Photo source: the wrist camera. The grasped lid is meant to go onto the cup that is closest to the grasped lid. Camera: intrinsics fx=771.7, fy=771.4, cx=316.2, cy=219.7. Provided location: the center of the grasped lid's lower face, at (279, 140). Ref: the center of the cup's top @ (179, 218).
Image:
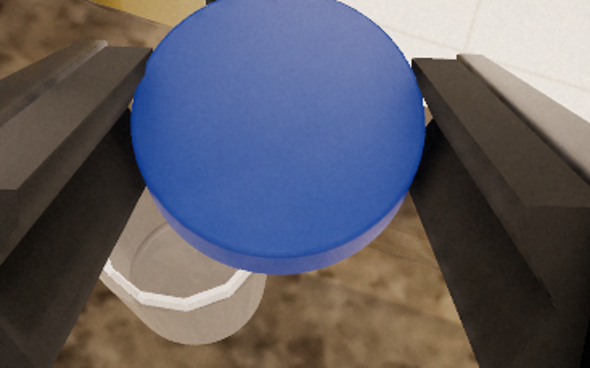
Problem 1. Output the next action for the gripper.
Shift the grasped lid 20.6 mm to the left and 6.1 mm away from the viewer. Then slide it straight on.
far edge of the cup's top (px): (171, 139)
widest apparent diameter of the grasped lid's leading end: 275 px
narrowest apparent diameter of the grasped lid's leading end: 252 px
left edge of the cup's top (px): (90, 229)
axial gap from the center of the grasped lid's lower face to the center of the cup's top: 49.0 mm
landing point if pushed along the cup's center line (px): (274, 231)
